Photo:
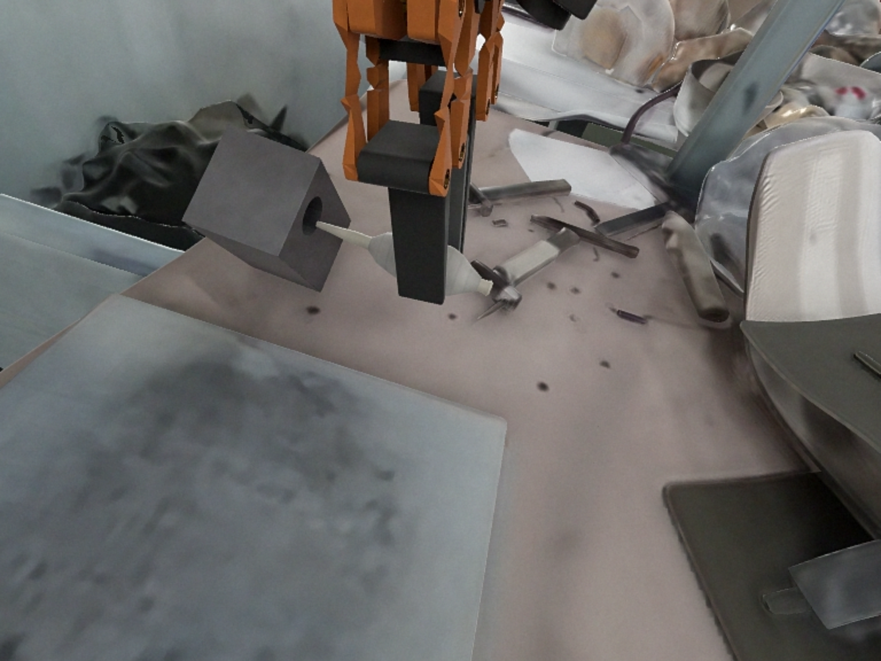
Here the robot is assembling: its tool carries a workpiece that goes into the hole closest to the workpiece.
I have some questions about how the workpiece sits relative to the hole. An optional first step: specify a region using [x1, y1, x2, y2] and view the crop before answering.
[290, 160, 420, 290]
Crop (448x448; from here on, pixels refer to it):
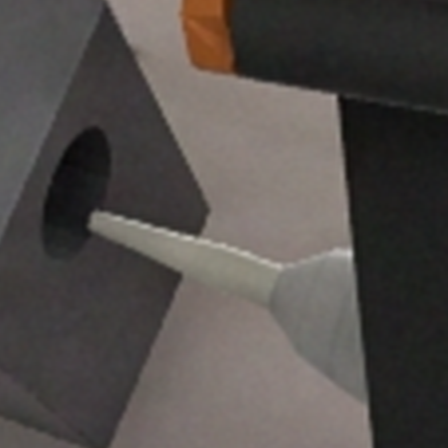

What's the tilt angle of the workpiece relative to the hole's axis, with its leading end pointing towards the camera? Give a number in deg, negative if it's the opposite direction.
0
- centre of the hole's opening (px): (77, 197)
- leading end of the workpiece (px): (93, 220)
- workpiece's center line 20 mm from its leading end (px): (225, 269)
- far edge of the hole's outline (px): (102, 206)
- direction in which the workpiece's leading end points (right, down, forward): [-0.93, -0.35, 0.02]
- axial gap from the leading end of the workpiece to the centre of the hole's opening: 2.5 mm
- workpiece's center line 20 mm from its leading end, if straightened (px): (225, 268)
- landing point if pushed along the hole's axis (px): (77, 214)
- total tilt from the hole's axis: 0°
